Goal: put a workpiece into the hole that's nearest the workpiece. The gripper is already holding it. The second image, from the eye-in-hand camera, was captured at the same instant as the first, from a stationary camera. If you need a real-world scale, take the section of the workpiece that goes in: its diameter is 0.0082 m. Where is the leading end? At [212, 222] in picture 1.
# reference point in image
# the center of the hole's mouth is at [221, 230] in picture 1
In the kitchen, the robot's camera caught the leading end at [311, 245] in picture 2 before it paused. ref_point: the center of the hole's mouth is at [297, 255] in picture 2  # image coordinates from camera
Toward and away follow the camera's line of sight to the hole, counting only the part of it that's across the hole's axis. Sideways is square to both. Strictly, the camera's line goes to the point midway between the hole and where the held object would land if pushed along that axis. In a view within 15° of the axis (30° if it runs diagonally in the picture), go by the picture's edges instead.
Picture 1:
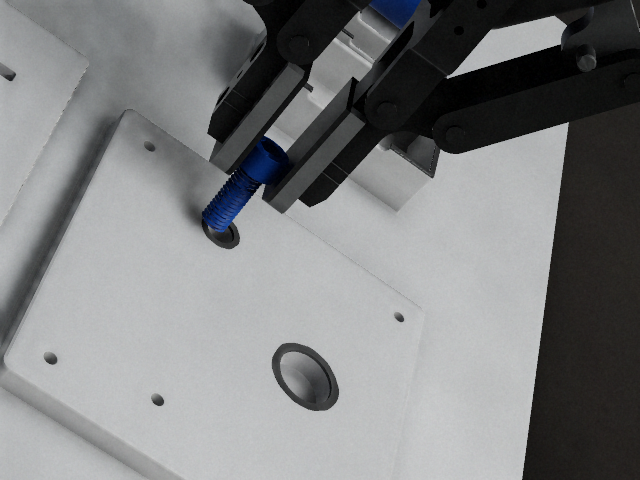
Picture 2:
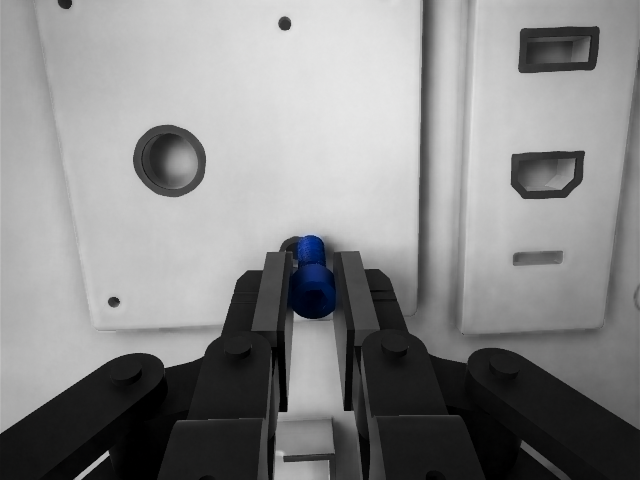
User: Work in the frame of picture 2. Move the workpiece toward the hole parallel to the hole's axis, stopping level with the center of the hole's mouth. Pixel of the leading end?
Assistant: [310, 242]

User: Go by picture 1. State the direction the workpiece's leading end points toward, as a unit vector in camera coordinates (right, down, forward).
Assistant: [-0.60, 0.72, 0.36]

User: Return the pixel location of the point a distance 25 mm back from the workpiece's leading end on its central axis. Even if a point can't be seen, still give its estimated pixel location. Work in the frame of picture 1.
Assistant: [265, 156]

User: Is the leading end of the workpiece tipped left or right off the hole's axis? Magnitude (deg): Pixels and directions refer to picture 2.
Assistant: Left, 1°

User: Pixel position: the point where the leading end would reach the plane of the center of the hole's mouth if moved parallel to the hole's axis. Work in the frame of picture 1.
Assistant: [204, 230]

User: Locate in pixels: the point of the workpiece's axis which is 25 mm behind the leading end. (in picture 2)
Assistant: [313, 294]

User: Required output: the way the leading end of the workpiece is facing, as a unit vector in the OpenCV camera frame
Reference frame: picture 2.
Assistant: [-0.04, -0.51, 0.86]

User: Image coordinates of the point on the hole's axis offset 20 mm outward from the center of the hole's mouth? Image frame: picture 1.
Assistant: [260, 189]

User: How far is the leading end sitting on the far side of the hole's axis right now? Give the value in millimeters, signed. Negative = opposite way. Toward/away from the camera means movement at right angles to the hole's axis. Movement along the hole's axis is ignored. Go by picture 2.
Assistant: -5

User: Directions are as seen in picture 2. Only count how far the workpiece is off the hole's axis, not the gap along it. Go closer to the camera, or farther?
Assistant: Farther.

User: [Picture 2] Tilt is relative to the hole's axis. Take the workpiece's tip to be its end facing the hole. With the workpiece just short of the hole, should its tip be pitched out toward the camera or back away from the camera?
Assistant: Back away from the camera

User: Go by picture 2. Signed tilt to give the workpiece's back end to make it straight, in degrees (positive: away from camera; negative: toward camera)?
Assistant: -16°

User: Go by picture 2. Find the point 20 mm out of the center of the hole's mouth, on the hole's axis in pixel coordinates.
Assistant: [296, 275]

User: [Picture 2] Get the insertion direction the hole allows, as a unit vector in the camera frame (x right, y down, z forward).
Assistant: [-0.03, -0.25, 0.97]

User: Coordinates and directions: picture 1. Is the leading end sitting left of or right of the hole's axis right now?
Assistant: Left

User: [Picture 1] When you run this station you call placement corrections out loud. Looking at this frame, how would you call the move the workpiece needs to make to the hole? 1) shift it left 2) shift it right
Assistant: 2
